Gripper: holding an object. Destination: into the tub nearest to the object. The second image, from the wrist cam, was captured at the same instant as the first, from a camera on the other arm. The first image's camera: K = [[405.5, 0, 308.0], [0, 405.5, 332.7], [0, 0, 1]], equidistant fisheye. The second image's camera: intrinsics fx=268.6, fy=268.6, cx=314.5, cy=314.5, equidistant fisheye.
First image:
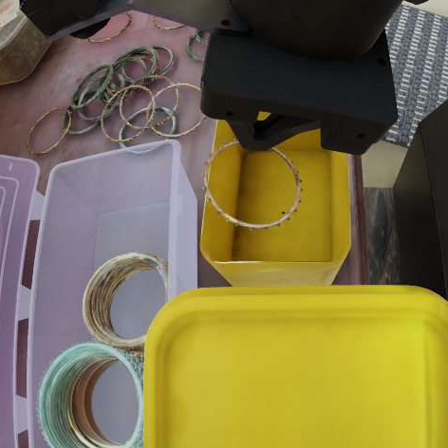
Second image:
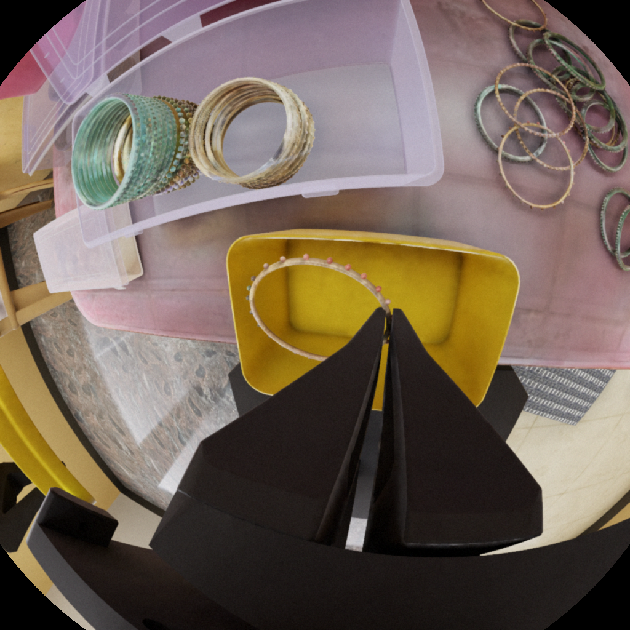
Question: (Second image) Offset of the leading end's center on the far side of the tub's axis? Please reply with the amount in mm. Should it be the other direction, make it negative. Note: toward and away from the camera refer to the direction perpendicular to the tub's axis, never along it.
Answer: -8.4
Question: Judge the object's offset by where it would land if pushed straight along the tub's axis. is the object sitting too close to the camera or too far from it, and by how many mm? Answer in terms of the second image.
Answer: too close to the camera, 8.4 mm
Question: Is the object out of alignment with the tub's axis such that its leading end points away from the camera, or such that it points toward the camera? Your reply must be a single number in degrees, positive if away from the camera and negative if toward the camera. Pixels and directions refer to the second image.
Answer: -23.7
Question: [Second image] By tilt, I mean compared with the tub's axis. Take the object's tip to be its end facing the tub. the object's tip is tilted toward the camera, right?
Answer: yes
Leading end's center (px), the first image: (252, 182)
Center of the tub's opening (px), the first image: (278, 165)
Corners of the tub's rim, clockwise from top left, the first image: (223, 92), (343, 92), (348, 263), (200, 262)
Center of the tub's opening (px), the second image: (367, 336)
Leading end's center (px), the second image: (318, 316)
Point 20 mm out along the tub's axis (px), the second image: (364, 362)
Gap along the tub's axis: 11.3 mm
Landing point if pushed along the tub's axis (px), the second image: (324, 305)
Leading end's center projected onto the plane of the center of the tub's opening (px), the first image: (255, 192)
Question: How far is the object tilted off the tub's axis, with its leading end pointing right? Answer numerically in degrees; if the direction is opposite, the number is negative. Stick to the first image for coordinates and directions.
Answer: -22.8
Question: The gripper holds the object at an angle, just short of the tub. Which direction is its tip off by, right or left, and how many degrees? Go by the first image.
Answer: Left, 22.8 degrees
